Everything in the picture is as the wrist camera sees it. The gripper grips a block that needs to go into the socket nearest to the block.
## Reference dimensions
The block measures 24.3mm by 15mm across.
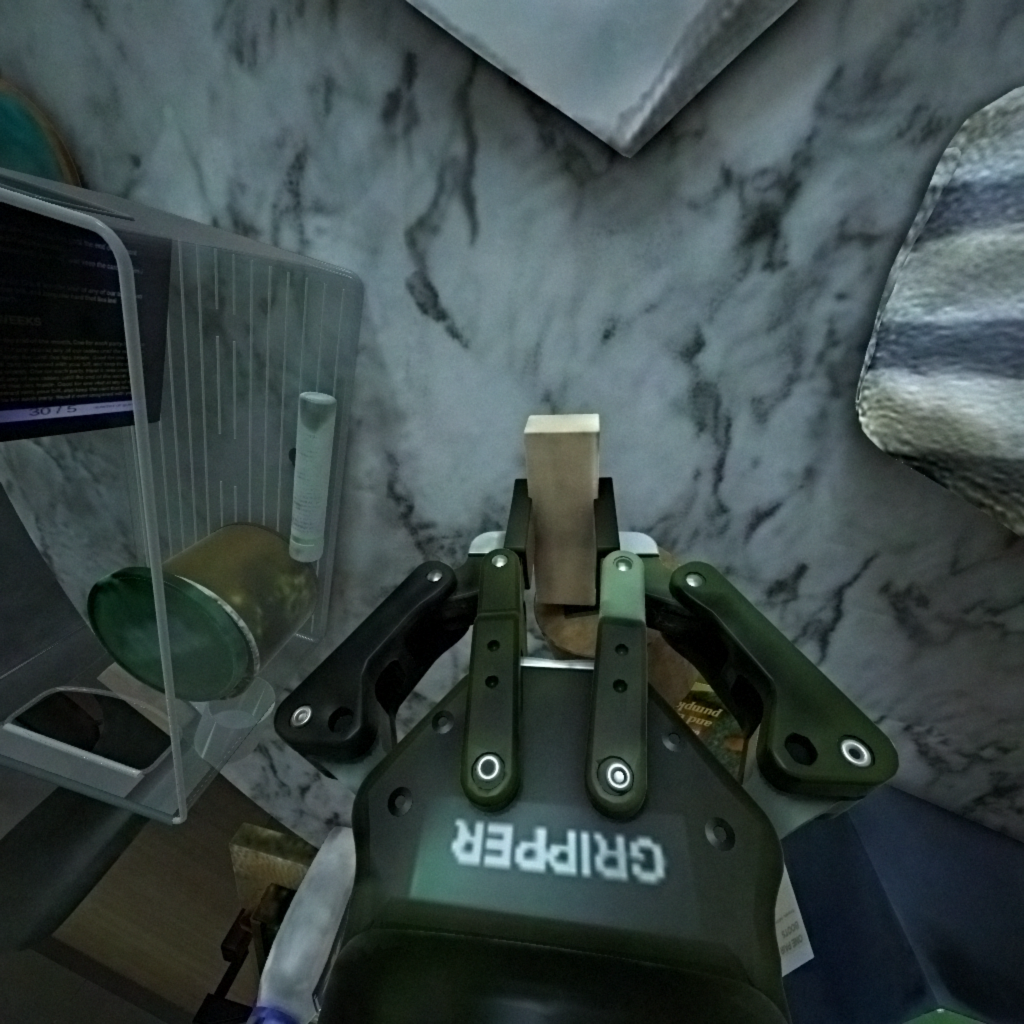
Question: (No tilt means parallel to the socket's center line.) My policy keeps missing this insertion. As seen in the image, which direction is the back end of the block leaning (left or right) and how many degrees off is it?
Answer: Right, 15 degrees

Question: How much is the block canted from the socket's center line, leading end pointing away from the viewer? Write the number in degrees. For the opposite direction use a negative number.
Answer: -2

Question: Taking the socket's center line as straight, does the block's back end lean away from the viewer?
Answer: Yes

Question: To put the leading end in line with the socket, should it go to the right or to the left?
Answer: Right

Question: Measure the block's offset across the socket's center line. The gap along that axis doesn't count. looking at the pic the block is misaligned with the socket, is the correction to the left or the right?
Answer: to the right

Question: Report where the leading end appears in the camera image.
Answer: x=566, y=592

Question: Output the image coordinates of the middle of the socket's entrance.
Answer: x=605, y=589

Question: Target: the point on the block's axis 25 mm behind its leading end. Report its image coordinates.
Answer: x=565, y=546

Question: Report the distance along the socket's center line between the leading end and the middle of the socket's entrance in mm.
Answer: 6 mm

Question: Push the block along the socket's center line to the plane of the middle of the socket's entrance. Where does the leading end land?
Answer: x=570, y=601

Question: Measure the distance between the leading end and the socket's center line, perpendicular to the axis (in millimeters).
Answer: 16
